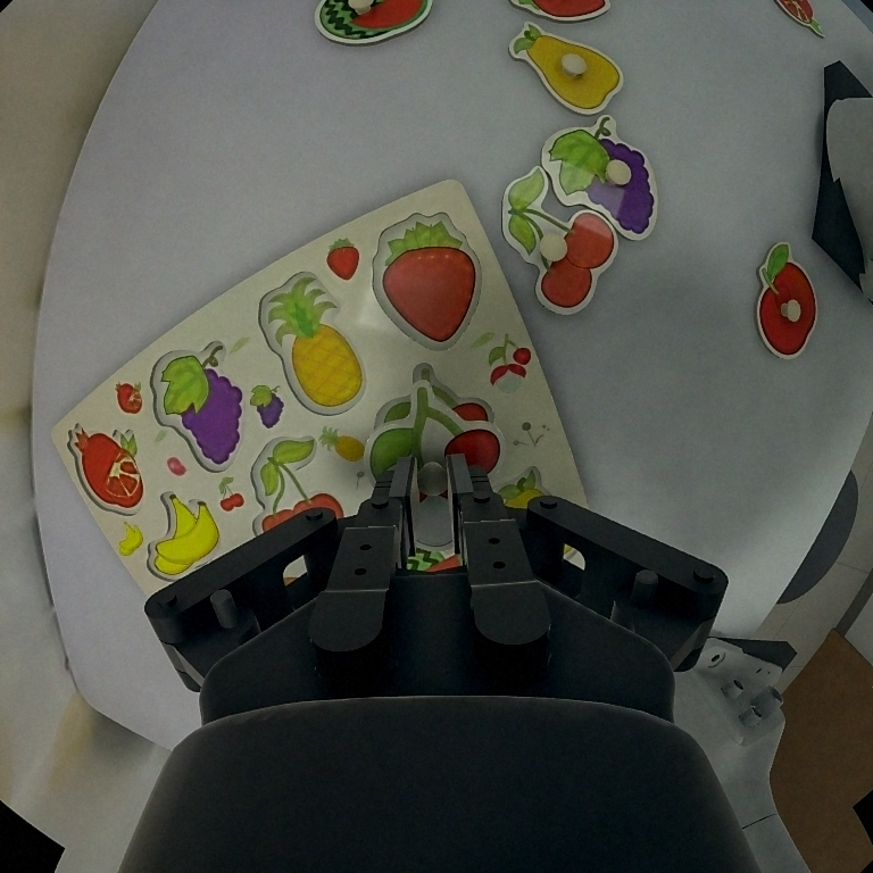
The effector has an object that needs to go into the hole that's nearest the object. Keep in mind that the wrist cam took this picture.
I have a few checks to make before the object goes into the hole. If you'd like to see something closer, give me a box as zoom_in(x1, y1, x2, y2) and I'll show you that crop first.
zoom_in(260, 300, 580, 620)
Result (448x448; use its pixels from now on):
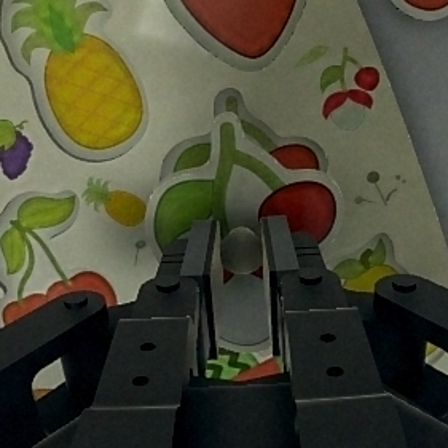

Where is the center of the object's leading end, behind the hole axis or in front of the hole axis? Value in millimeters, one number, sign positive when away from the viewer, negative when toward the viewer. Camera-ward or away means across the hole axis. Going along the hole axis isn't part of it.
0.7

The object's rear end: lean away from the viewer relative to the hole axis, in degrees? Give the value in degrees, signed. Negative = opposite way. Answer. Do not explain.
7

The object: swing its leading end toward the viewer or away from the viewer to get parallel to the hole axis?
Away

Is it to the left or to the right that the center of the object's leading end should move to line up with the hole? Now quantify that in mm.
Right, 0.2 mm

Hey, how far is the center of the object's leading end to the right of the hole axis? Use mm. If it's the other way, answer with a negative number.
-0.2

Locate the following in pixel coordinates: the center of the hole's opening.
(238, 204)

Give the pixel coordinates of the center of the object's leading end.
(236, 243)

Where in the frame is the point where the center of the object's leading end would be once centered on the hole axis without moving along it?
(237, 240)

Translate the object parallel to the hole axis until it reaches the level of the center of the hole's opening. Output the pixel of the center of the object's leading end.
(237, 206)
